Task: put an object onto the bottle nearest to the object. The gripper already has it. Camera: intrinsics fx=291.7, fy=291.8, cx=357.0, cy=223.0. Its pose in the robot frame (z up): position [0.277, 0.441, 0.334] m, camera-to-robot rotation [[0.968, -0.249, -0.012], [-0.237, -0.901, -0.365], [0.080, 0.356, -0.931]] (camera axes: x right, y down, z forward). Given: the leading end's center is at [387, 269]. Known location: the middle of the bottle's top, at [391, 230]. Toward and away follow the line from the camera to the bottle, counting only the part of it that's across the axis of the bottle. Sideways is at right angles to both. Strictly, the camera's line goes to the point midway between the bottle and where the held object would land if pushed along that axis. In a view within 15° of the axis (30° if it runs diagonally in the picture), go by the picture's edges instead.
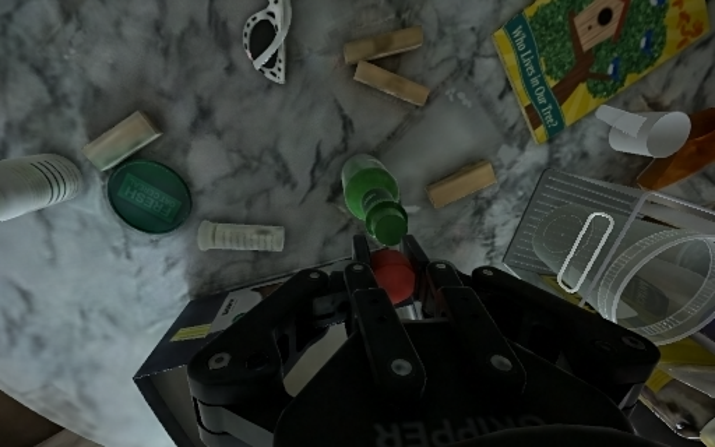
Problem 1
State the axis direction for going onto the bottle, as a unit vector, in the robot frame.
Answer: [0.00, 0.00, -1.00]

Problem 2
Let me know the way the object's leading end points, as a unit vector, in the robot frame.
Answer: [0.00, 0.01, -1.00]

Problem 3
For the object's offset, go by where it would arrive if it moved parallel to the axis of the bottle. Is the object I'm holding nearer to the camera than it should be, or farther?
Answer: It's farther than it should be.

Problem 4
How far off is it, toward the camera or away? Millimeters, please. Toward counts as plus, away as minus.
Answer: -6.7 mm

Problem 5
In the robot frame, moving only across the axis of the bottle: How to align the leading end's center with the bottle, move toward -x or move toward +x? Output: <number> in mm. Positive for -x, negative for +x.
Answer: -9.1

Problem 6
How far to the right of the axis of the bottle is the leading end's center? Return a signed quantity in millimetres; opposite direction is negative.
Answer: -10.2

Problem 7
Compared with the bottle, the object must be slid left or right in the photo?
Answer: Right

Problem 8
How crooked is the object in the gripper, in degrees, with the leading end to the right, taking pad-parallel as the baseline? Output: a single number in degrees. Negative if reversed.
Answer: -0.1
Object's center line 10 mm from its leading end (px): [391, 279]
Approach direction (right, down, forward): [-0.08, -0.36, 0.93]
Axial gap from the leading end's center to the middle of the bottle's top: 27.6 mm
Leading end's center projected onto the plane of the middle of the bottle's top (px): [379, 246]
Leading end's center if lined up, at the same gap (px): [401, 251]
